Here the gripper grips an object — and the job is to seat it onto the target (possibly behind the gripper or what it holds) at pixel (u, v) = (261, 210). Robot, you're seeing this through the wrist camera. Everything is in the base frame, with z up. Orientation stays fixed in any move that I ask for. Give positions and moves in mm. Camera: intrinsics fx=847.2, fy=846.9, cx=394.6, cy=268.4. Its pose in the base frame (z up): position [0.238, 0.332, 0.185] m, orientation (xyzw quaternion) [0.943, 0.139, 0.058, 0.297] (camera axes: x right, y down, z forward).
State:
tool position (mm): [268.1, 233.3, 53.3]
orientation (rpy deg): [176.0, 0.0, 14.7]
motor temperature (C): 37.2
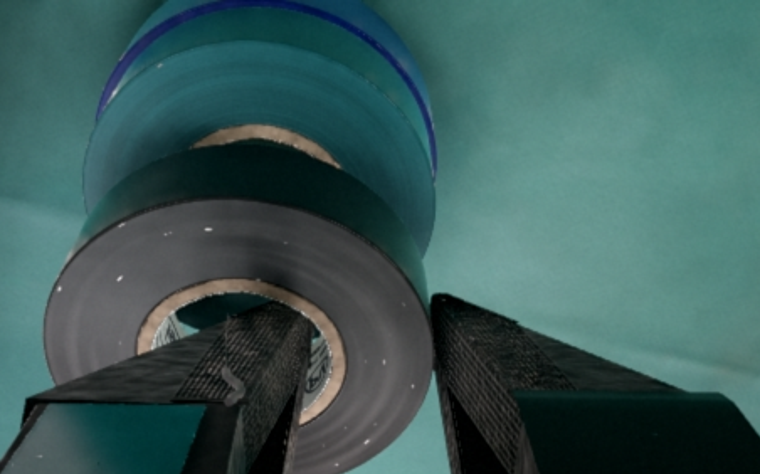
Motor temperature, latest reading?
37.2 C

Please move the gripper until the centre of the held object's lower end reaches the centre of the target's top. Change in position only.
[-2.4, 14.1, -11.2]

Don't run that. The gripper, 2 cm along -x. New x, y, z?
[248.1, 233.3, 53.3]
